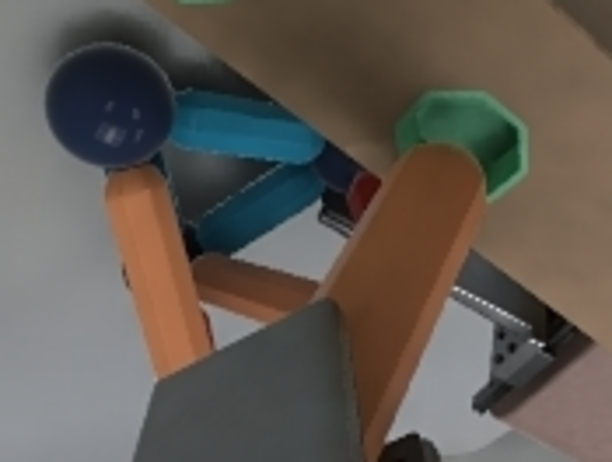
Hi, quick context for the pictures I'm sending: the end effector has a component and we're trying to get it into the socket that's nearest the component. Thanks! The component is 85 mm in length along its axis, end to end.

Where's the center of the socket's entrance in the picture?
(461, 149)
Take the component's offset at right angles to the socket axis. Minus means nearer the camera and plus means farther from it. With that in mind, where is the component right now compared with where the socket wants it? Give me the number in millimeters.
+2 mm
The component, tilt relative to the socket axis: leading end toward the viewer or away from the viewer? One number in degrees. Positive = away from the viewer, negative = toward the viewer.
-5
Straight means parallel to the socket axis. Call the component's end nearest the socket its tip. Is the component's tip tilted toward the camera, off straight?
Yes.
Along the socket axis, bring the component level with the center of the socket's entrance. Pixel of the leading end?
(453, 157)
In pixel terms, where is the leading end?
(450, 165)
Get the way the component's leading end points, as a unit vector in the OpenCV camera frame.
[0.36, -0.64, 0.68]
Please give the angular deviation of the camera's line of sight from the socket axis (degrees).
35°
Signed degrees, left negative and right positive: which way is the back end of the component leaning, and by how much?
-8°
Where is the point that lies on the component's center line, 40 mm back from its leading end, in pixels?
(367, 326)
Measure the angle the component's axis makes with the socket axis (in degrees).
9°
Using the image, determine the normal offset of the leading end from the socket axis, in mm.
2 mm
